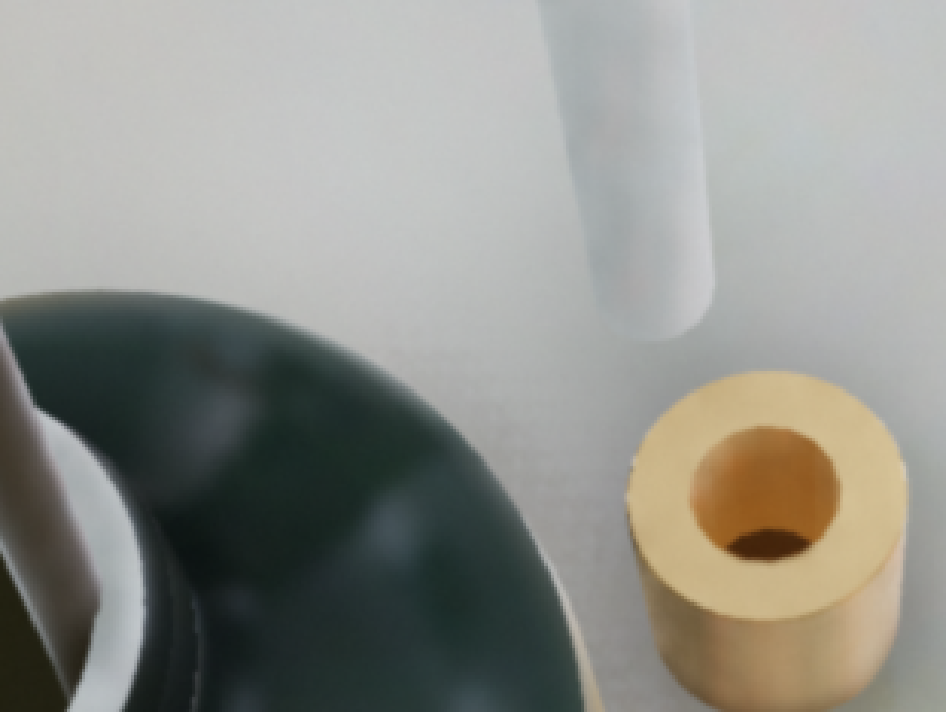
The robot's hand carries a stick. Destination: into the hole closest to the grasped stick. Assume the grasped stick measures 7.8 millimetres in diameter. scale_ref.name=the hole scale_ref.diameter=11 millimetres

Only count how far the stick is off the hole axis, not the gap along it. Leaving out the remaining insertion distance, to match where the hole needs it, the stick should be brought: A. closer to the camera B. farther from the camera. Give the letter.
A
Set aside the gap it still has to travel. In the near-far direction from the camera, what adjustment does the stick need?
Move it nearer the camera.
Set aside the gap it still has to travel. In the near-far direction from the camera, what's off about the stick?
It's too far from the camera.
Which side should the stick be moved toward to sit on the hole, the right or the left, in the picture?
right
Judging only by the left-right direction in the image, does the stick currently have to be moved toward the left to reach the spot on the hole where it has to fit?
No
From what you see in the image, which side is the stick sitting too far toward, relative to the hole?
The left
